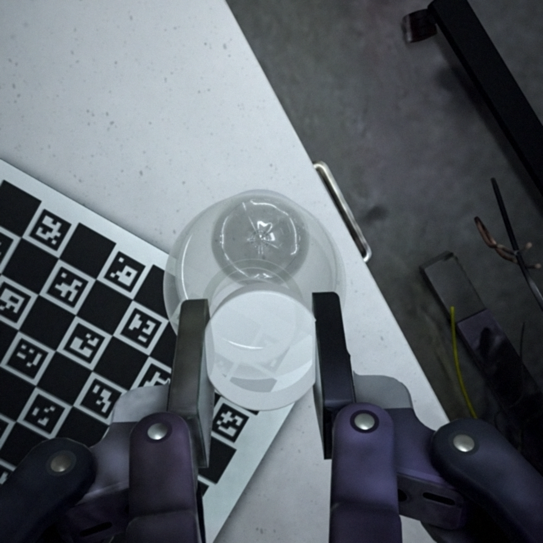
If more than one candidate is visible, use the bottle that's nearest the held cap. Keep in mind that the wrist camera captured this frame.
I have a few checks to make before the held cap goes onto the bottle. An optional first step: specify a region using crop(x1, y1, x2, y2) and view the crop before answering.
crop(120, 200, 340, 420)
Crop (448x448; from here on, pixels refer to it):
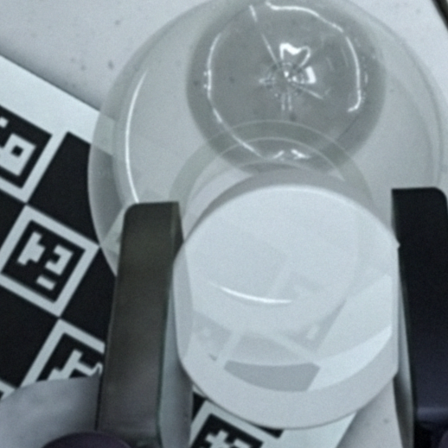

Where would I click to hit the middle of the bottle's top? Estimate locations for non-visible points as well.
[270, 227]

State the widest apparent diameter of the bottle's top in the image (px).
214

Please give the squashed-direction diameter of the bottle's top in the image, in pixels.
208

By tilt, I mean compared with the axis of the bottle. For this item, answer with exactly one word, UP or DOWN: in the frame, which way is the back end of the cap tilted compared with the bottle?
UP

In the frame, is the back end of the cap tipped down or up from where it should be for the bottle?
up

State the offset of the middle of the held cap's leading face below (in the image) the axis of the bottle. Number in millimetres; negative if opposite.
1

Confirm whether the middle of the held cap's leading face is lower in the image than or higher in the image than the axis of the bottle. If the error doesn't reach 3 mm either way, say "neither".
neither

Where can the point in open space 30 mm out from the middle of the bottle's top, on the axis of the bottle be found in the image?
[265, 271]

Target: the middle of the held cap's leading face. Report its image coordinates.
[292, 281]

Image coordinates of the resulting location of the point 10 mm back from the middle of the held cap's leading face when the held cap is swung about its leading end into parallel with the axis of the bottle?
[292, 300]

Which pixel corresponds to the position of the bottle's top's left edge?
[162, 227]

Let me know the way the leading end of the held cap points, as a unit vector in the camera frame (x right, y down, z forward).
[0.00, -0.08, 1.00]

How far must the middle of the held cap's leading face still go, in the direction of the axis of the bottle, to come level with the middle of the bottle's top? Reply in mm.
Can't tell exactly from nearly end-on: probably 16 to 38 mm. A look from the side would help.
